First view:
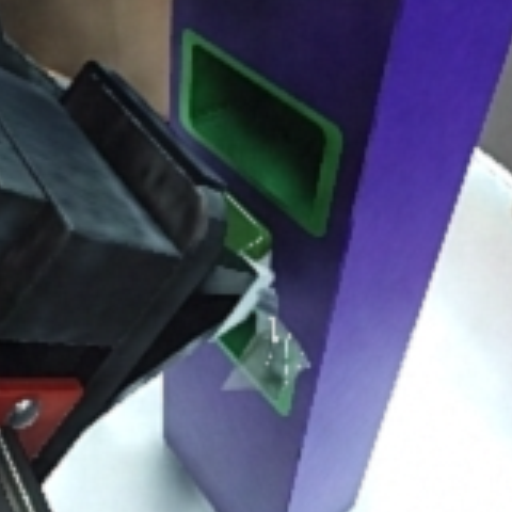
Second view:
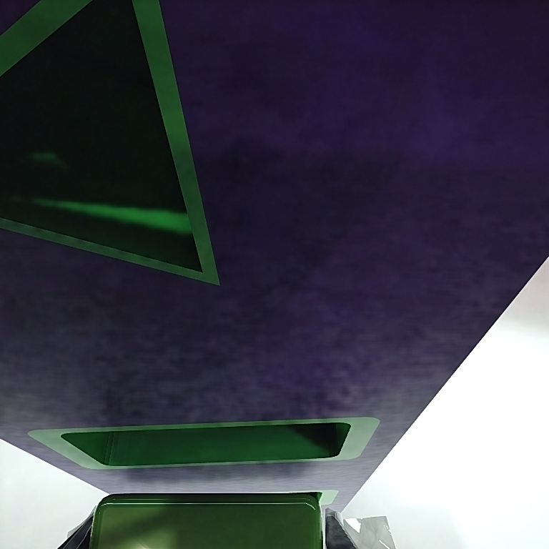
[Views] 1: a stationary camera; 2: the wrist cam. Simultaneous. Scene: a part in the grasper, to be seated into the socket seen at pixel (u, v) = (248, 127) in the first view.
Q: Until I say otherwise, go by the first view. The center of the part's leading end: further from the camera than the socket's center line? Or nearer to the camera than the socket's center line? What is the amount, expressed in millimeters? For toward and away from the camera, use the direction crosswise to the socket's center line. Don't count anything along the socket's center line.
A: 18.3 mm further
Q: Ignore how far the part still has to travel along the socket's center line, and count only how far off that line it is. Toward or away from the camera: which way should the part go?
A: Toward the camera
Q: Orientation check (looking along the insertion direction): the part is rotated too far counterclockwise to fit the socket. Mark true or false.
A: False
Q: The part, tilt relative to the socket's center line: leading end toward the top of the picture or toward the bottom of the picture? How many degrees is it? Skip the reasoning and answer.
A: 5 degrees up
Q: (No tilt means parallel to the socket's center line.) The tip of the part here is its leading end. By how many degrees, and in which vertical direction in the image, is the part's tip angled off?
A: 5° up
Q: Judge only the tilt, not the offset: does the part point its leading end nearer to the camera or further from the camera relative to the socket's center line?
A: nearer
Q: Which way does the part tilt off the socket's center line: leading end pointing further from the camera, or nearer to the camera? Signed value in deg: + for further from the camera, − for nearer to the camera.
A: -8
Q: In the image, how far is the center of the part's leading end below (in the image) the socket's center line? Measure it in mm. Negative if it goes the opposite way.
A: +14.9
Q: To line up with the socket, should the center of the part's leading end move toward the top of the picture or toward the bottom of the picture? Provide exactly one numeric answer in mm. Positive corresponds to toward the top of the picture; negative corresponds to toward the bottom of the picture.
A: +14.9
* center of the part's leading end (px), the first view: [220, 207]
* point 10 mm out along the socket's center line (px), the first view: [212, 140]
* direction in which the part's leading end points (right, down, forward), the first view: [0.78, -0.39, 0.50]
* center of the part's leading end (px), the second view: [213, 493]
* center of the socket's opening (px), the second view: [214, 447]
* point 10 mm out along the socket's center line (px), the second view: [211, 510]
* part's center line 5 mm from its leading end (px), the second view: [212, 519]
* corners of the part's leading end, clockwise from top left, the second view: [97, 493], [125, 493], [307, 493], [319, 493]
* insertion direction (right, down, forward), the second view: [-0.03, -0.82, 0.57]
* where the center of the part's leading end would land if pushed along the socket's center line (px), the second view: [214, 474]
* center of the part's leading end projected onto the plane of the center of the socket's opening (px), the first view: [232, 201]
